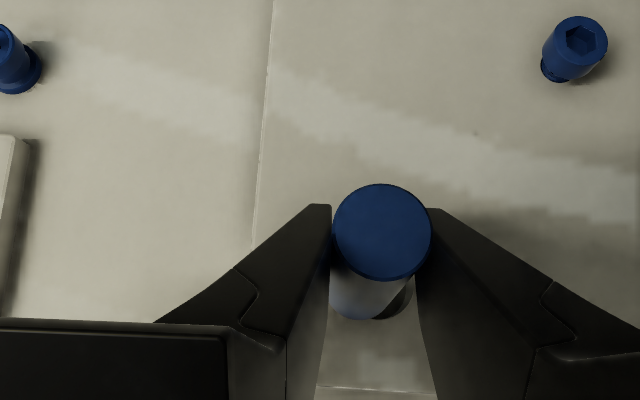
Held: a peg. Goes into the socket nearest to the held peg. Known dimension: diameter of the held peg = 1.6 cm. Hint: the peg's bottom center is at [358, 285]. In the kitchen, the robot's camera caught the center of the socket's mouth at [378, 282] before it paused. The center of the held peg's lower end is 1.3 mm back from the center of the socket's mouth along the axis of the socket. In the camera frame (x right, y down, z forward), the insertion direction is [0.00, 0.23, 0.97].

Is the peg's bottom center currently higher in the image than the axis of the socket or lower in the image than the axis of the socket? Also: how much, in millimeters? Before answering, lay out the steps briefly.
Bottom at [358, 285], socket at [378, 282]
Gap along the axis ≈ 1.3 mm
Pushed straight in, it lands at [358, 286]
Its miss has a component of 3.4 px toward the bottom of the picture
Scale that way ≈ 4.26 px/mm
Offset = 3.4 / 4.26 = 0.8 mm
Answer: Lower, 0.8 mm
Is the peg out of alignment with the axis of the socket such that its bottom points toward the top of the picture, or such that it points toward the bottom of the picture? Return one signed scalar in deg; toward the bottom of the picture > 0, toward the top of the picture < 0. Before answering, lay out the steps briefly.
Bottom at [358, 285]
30 mm back along its center line: [371, 257]
If it were straight, that would be at [368, 271]
The difference has a component of 13.8 px toward the top of the picture
At about 5.35 px/mm, that's 13.8 / 5.35 = 2.6 mm
Its top leans asin(2.6 / 30) = 5° that way, so its bottom points toward the bottom of the picture
Answer: 5
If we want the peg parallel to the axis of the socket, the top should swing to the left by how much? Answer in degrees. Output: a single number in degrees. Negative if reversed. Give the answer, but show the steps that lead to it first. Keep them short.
Bottom at [358, 285]
30 mm back along its center line: [371, 257]
If it were straight, that would be at [368, 271]
The difference has a component of 3.4 px to the right
At about 5.36 px/mm, that's 3.4 / 5.36 = 0.6 mm
Its top leans asin(0.6 / 30) = 1° that way, so its bottom points to the left
Answer: 1
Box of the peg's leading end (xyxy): [324, 252, 392, 320]
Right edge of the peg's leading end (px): [392, 286]
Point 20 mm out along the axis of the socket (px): [387, 273]
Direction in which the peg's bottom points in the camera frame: [-0.02, 0.31, 0.95]
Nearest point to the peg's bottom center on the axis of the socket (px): [378, 282]
